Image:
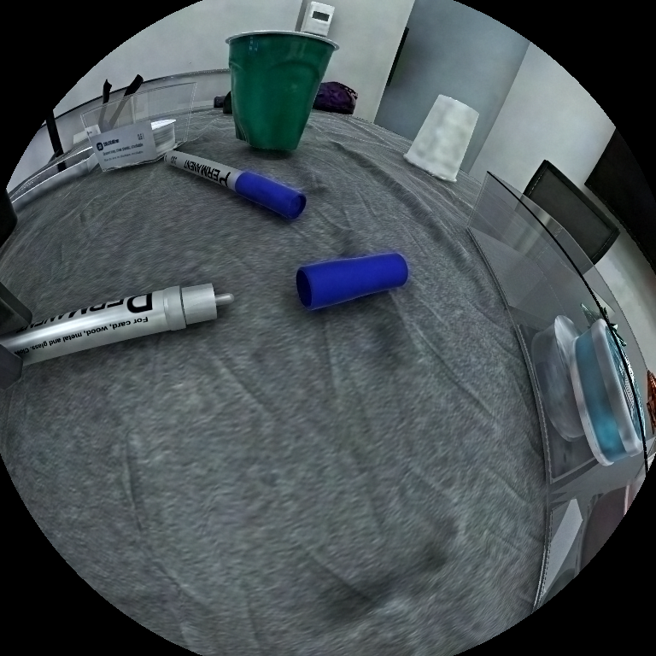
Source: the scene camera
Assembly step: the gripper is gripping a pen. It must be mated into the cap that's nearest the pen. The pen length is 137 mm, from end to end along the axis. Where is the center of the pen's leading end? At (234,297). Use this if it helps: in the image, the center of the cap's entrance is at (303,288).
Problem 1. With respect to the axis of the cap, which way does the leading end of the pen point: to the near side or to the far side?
Far side

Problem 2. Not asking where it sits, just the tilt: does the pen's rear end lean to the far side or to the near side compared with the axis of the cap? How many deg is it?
Near side, 7°

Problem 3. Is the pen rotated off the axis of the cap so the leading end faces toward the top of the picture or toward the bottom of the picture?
Down

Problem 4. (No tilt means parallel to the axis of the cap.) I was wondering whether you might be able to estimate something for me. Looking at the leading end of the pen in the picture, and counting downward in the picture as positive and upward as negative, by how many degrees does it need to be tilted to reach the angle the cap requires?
-5°

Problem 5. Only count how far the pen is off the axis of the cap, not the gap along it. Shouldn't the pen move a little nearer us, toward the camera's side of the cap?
Yes

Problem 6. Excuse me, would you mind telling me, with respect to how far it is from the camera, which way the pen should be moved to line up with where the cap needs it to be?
Nearer the camera

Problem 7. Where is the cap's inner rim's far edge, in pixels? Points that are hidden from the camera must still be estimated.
(297,290)

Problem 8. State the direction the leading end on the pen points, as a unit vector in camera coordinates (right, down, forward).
[0.84, -0.19, 0.51]

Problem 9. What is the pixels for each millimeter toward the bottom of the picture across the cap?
2.7

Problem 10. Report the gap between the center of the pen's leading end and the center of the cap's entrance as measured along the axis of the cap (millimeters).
24.9 mm

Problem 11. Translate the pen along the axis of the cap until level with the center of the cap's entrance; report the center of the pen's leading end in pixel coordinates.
(296,282)

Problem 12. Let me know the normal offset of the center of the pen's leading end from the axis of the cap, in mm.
7.1 mm
